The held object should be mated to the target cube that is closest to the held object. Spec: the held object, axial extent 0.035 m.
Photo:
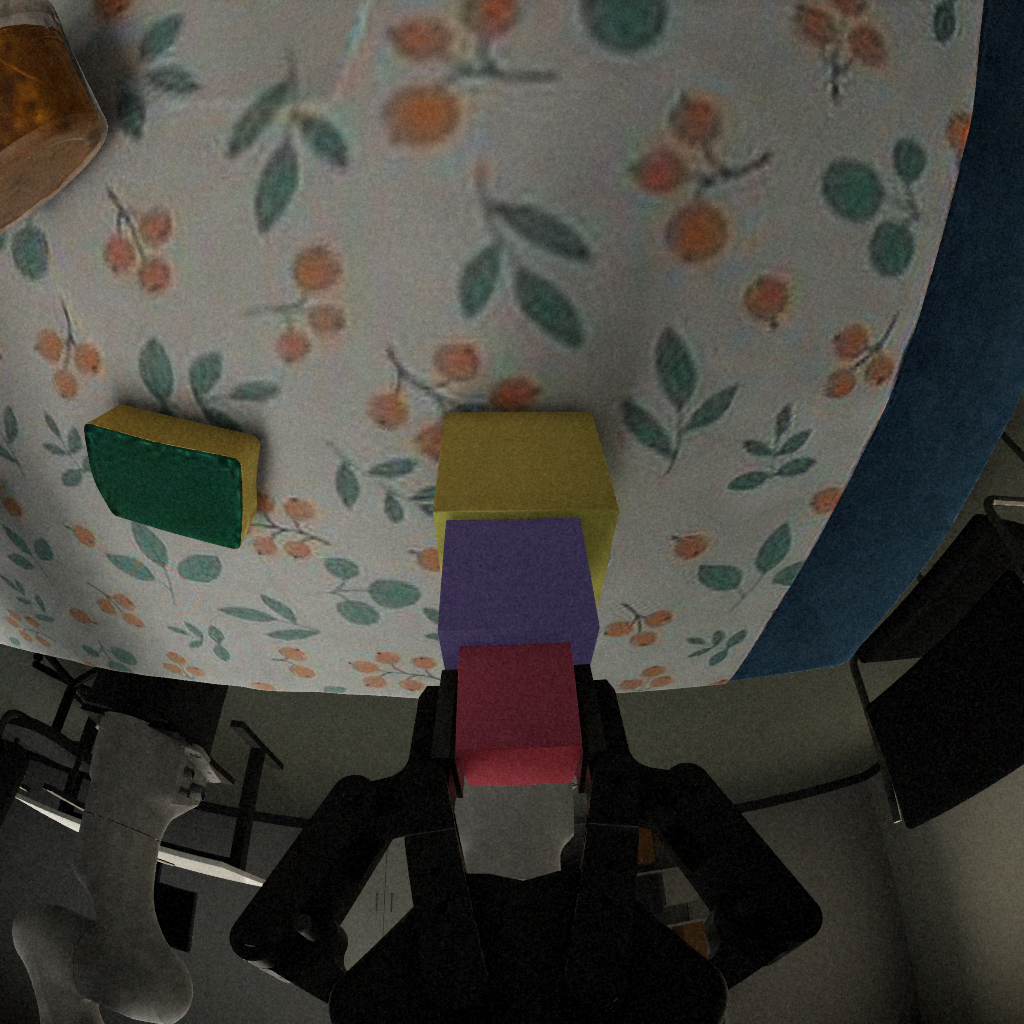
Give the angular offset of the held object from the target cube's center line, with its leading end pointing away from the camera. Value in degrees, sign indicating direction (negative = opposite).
0
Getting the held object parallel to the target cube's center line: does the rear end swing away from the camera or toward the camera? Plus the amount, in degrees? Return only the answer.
0°
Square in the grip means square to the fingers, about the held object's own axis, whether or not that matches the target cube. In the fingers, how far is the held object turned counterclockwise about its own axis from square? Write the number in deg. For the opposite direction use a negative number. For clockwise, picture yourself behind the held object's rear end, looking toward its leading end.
0
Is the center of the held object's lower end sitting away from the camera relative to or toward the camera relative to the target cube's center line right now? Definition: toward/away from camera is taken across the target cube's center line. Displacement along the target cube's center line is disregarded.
toward
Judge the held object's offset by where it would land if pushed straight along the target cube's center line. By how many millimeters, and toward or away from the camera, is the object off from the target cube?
4 mm toward the camera.
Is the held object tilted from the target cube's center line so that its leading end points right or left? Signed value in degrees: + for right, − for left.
0
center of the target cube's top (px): (517, 671)
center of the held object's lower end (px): (516, 671)
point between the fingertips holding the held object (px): (517, 699)
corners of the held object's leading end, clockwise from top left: (458, 645), (571, 641), (564, 692), (469, 696)
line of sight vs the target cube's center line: 60°
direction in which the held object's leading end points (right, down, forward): [-0.03, -0.67, 0.74]
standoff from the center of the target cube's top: 3 mm
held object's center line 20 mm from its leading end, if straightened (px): (518, 725)
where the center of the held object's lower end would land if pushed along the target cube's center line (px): (515, 665)
